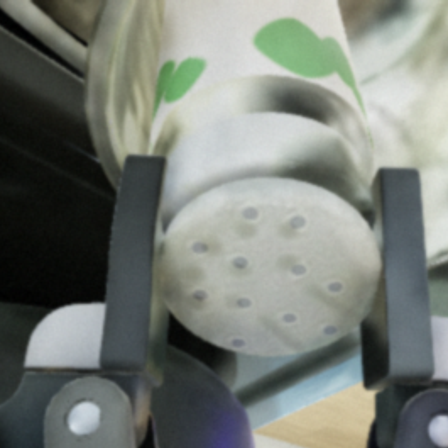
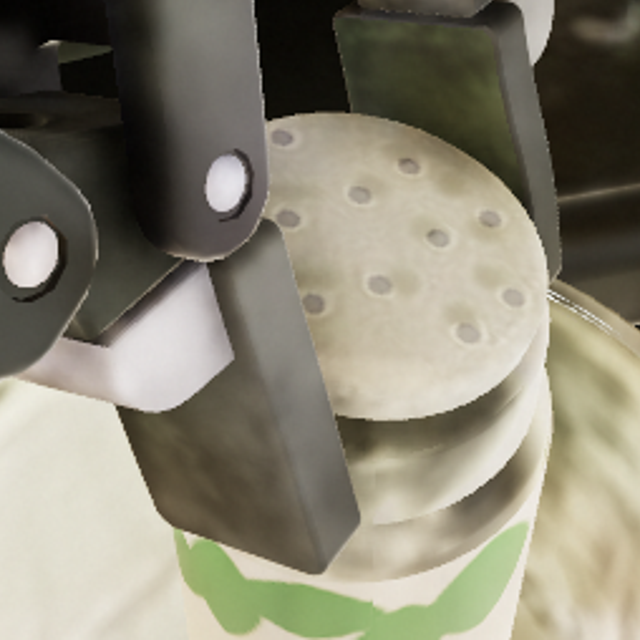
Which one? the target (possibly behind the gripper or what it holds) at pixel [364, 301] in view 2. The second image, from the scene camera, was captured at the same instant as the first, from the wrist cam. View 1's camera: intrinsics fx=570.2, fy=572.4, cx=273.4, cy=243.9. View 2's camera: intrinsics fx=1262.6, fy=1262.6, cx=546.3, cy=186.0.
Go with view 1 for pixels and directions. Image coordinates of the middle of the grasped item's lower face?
[269, 266]
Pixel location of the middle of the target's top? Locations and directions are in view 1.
[268, 243]
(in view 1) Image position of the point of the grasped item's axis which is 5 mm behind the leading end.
[269, 285]
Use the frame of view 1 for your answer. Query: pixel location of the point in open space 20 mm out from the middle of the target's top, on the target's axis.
[277, 339]
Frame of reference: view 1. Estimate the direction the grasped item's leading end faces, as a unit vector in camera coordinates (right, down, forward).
[0.01, -0.64, 0.77]
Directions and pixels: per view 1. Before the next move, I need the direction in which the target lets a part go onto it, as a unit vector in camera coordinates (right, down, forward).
[-0.07, -0.78, 0.62]
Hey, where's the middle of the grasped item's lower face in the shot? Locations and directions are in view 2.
[361, 269]
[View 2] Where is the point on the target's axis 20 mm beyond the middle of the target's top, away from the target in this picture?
[366, 167]
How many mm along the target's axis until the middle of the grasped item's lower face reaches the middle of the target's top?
5 mm
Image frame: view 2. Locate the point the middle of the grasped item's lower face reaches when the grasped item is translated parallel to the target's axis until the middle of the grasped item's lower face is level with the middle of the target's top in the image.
[361, 299]
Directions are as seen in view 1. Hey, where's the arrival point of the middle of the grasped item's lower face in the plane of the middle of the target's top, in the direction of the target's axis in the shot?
[267, 245]
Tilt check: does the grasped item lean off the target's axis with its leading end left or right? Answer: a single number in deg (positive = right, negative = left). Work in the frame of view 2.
-12
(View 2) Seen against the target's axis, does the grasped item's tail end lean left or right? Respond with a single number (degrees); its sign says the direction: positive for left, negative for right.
-12
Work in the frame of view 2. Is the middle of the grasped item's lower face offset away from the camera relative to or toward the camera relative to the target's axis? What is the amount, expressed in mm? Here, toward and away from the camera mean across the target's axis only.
0 mm
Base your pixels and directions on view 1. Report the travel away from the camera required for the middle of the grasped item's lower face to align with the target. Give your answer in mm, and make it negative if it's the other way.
0
